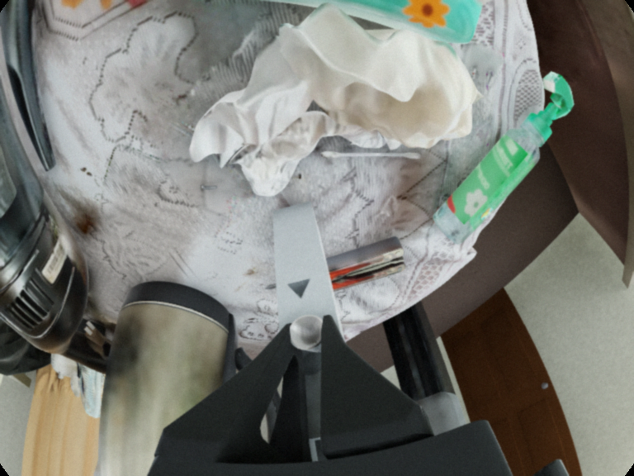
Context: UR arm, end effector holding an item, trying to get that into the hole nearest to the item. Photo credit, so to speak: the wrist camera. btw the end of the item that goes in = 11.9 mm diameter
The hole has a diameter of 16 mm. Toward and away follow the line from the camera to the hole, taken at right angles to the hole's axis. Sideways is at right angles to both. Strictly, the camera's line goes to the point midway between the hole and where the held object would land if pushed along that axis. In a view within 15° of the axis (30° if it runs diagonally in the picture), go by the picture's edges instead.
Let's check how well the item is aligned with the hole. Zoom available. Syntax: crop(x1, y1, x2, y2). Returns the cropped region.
crop(270, 300, 370, 400)
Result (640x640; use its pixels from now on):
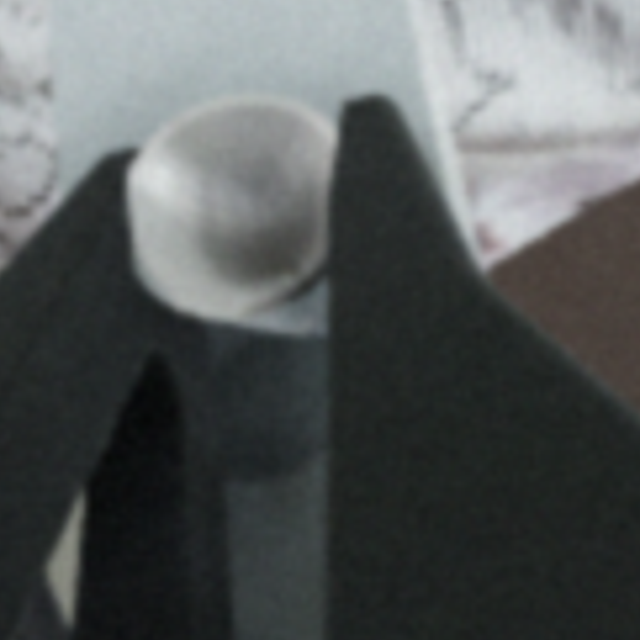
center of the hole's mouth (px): x=254, y=377
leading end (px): x=302, y=298
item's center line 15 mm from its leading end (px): x=254, y=223
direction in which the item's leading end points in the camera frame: [0.21, 0.67, 0.71]
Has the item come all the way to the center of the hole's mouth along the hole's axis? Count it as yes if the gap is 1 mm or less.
yes
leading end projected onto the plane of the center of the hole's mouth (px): x=303, y=301
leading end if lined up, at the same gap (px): x=252, y=374
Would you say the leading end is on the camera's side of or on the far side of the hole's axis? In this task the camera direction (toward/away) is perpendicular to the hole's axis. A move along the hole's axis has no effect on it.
far side
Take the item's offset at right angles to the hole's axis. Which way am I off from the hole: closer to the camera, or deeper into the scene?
Deeper into the scene.
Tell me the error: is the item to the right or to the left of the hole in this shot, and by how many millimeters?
To the right, 6 millimeters
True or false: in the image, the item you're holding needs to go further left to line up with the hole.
True
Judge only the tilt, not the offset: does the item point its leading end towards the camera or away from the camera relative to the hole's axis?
away
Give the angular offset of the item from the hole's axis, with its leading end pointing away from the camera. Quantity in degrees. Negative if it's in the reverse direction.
2.3
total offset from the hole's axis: 7 mm
